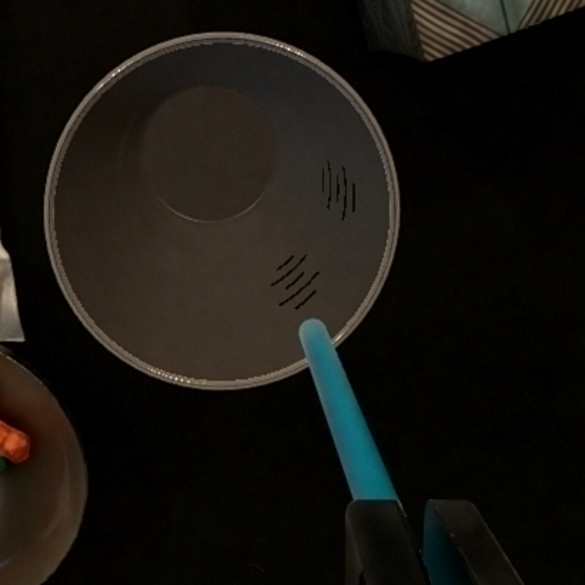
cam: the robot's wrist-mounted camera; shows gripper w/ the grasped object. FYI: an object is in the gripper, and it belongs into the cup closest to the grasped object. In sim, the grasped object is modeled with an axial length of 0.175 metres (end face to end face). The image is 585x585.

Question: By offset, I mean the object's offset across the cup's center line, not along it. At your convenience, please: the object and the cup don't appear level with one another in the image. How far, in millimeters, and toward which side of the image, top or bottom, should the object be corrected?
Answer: Toward the top, 24 mm

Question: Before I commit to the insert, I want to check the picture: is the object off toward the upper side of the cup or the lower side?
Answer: It's off toward the lower side in the picture.

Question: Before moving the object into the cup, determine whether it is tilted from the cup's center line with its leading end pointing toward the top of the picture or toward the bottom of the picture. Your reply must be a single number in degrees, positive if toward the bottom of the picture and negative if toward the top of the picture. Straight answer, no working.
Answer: -0.9

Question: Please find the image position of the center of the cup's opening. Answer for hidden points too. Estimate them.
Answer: (222, 220)

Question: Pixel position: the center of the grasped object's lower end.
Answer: (312, 331)

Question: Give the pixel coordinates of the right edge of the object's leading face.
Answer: (325, 330)

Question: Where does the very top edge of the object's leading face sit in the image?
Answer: (312, 317)

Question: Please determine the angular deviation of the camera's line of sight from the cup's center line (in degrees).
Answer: 8.7°

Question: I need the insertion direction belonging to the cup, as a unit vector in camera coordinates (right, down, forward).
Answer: [-0.03, -0.34, 0.94]

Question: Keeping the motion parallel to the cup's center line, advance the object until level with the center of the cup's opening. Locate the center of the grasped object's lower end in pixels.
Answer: (301, 305)

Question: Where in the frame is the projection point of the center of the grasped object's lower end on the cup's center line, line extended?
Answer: (226, 238)

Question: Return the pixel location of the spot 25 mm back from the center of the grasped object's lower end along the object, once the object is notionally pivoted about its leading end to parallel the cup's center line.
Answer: (322, 356)

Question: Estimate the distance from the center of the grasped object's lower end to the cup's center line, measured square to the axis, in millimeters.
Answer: 33 mm
